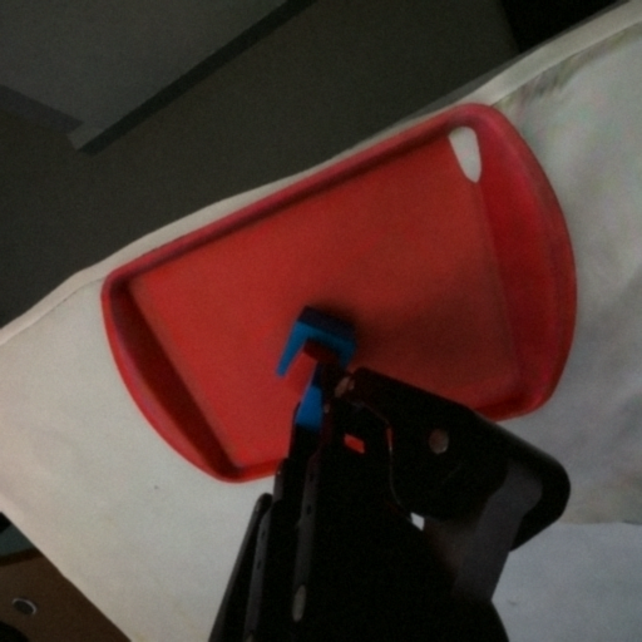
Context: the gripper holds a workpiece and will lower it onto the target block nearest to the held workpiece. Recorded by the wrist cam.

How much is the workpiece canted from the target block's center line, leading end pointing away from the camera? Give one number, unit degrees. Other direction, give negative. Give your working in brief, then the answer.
If it were straight, the workpiece would be seen about 32° from end-on
It's seen about 32° from end-on
Its back end leans 32 - 32 = 0°
Final answer: 0
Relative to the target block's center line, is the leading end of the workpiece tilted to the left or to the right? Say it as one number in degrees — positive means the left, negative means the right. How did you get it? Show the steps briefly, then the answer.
Leading end at [330, 387]
10 mm back along its center line: [329, 396]
If it were straight, that would be at [329, 396]
The difference has a component of 0.3 px to the left
At about 1.64 px/mm, that's 0.3 / 1.64 = 0.2 mm
Its back end leans asin(0.2 / 10) = 1° that way, so its leading end points to the right
Final answer: -1
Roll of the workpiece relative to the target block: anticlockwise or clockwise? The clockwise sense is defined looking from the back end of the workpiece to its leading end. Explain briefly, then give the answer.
Across its leading end, its midline runs from [309, 379] to [351, 395]
Matched to the target block, that would run from [311, 375] to [348, 399]
So it's rolled about 11° anticlockwise
Final answer: Anticlockwise
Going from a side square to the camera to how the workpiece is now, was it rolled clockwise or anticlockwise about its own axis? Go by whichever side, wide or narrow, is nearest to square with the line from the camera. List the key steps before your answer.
Across its leading end, its midline runs from [309, 379] to [351, 395]
Square to the camera, that would run from [308, 384] to [352, 390]
So it's rolled about 15° clockwise
Final answer: Clockwise
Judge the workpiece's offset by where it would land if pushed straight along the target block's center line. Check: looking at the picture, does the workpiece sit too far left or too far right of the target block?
Too far right
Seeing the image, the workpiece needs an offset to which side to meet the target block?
The left
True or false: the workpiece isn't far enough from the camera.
False
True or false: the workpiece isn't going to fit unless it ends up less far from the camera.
True
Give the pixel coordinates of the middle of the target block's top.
[309, 379]
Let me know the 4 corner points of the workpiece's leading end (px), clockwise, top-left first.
[317, 360], [360, 377], [342, 413], [301, 396]
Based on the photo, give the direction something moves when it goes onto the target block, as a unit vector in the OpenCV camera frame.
[0.09, -0.30, 0.95]
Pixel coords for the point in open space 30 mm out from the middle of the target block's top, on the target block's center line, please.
[302, 407]
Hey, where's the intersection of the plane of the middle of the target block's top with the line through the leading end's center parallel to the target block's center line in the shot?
[330, 385]
